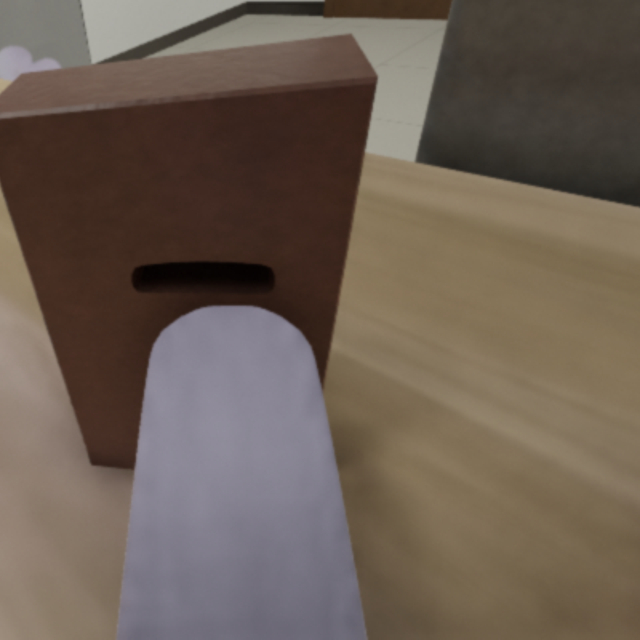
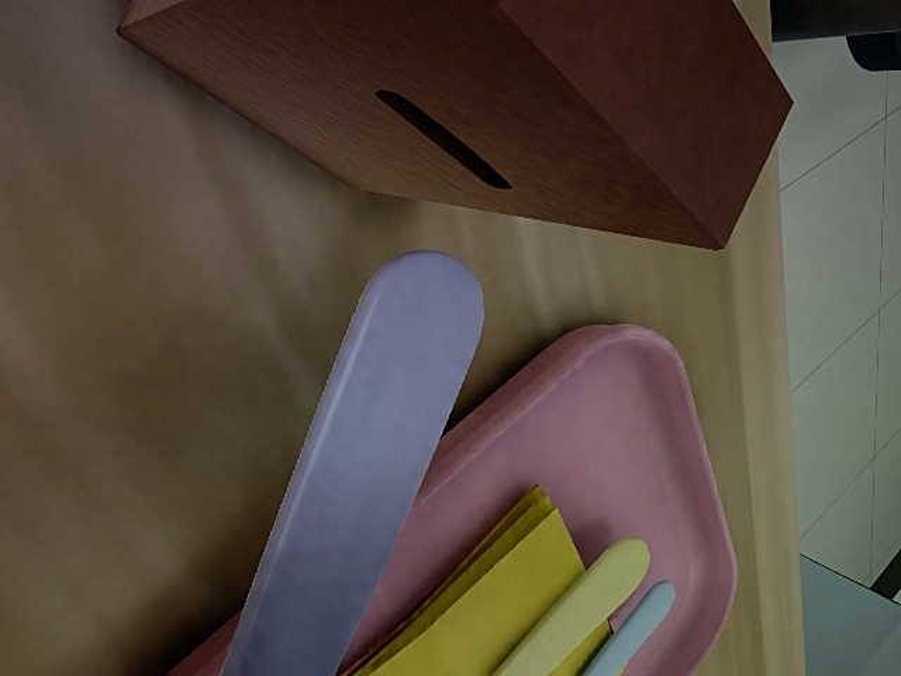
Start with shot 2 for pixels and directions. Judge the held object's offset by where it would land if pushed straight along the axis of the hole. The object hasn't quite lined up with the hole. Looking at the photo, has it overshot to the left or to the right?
It has overshot to the right.

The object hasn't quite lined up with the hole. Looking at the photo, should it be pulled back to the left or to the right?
It should be pulled back to the left.

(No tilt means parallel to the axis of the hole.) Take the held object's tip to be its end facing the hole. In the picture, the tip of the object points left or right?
left

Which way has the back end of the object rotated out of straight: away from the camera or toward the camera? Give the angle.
Toward the camera, 3.4°

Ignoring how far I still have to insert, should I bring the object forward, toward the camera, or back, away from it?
I should bring it back.

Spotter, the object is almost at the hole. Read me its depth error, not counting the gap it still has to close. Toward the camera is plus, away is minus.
+0.9 mm
